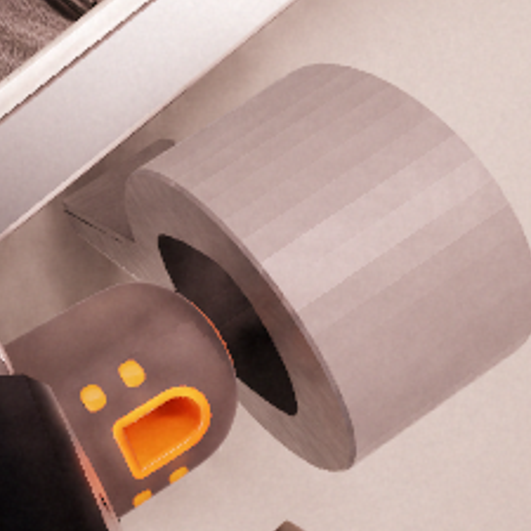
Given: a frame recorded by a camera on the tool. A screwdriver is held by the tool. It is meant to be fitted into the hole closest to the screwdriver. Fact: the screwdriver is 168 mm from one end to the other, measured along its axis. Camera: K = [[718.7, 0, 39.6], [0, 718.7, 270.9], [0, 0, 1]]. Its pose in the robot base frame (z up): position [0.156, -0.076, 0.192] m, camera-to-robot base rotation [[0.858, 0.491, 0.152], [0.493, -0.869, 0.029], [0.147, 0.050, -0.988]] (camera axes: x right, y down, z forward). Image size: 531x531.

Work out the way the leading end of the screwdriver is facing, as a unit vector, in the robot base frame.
[0.52, 0.85, -0.10]

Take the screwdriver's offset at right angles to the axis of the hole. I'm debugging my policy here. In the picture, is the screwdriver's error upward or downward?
Downward

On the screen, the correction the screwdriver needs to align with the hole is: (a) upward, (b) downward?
(a) upward

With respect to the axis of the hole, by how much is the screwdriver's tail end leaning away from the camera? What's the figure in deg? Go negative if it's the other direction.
-7

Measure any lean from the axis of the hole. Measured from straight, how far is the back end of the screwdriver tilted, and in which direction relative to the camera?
7°, toward the camera

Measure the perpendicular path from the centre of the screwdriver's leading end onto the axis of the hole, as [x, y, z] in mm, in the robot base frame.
[0.3, -0.2, -3.1]

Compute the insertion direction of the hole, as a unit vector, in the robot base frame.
[0.47, 0.88, 0.00]

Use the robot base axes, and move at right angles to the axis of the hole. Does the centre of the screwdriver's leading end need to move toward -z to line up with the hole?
yes

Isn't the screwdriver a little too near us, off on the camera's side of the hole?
Yes

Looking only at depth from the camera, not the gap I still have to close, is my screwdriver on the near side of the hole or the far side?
It's on the near side.

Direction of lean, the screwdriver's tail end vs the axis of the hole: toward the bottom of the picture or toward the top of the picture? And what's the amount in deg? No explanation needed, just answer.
1° up
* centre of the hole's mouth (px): (222, 322)
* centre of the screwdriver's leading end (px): (210, 335)
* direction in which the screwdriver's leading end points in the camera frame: [0.85, -0.49, 0.21]
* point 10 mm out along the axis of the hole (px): (174, 354)
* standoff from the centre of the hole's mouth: 3.8 mm
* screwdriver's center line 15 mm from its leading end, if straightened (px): (135, 384)
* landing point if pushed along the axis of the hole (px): (229, 322)
